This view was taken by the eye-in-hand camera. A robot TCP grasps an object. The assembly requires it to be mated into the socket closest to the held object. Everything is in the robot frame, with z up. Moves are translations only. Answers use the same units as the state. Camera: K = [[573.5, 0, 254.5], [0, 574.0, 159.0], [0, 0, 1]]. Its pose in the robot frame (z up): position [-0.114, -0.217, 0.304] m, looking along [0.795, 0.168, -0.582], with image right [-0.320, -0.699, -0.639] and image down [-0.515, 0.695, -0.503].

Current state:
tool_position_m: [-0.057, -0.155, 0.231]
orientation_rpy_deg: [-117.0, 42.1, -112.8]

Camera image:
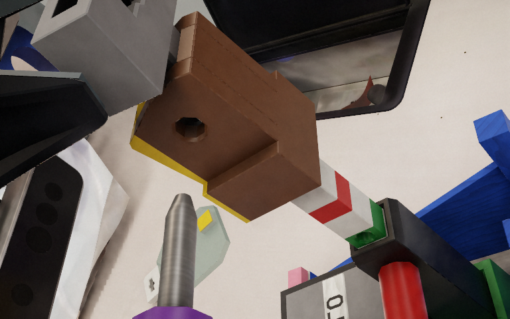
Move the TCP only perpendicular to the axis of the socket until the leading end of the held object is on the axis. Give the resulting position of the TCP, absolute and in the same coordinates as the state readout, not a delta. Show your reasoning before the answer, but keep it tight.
Now at [-0.057, -0.155, 0.231]
Move by [0.001, 0.001, -0.001]
x: -0.057 + 0.001 = -0.056
y: -0.155 + 0.001 = -0.154
z: 0.231 - 0.001 = 0.230
Answer: [-0.056, -0.154, 0.230]

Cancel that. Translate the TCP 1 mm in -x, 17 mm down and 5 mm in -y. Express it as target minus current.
[-0.001, -0.005, -0.017]
